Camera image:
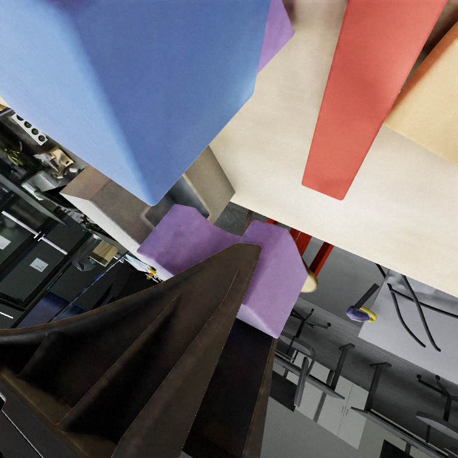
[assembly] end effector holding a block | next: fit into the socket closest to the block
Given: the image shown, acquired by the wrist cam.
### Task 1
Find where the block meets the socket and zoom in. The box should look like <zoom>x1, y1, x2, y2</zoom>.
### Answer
<zoom>80, 90, 350, 360</zoom>
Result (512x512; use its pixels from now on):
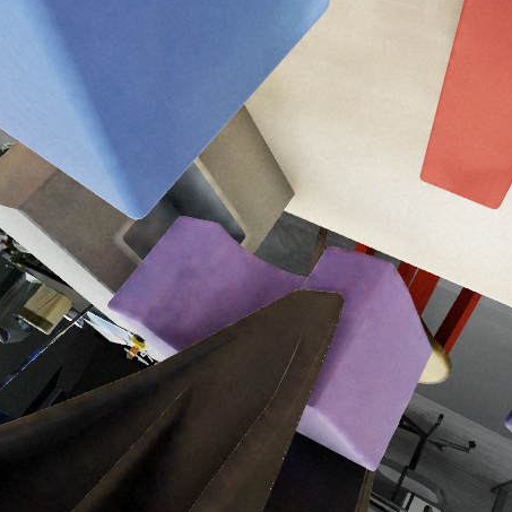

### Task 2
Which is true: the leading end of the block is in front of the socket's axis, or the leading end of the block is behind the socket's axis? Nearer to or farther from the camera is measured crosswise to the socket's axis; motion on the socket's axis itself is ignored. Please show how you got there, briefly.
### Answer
Leading end at [179, 295], socket at [191, 236]
Gap along the axis ≈ 13.2 mm
Pushed straight in, it lands at [156, 286]
Its miss has a component of 19.6 px toward the viewer
Scale that way ≈ 2.28 px/mm
Offset = 19.6 / 2.28 = 8.6 mm
So: In front

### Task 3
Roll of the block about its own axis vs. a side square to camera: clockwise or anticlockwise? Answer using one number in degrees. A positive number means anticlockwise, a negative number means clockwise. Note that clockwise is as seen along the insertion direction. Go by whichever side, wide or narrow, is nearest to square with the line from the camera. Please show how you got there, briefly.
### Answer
Across its leading end, its midline runs from [145, 341] to [211, 253]
Square to the camera, that would run from [159, 348] to [200, 244]
So it's rolled about 20° clockwise
So: -20

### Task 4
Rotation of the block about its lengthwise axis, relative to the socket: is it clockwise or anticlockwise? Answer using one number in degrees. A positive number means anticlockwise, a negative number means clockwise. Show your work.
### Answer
Across its leading end, its midline runs from [145, 341] to [211, 253]
Matched to the socket, that would run from [145, 341] to [211, 253]
So it's rolled about 0°
So: 0

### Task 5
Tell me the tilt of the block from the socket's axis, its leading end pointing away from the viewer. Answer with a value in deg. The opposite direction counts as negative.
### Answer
-1

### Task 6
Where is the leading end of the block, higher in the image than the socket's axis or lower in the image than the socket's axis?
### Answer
Lower

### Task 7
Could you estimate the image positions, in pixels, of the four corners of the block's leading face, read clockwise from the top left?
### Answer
[179, 213], [238, 287], [180, 371], [103, 305]

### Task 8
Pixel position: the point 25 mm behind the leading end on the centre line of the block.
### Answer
[233, 315]

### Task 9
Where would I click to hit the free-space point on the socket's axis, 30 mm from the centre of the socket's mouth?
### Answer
[251, 250]

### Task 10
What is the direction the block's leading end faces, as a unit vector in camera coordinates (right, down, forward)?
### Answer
[-0.76, -0.19, 0.63]

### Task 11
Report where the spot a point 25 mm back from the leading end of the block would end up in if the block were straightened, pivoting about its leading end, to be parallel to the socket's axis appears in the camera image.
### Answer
[232, 313]

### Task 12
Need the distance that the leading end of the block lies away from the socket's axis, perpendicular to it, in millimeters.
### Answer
22.0
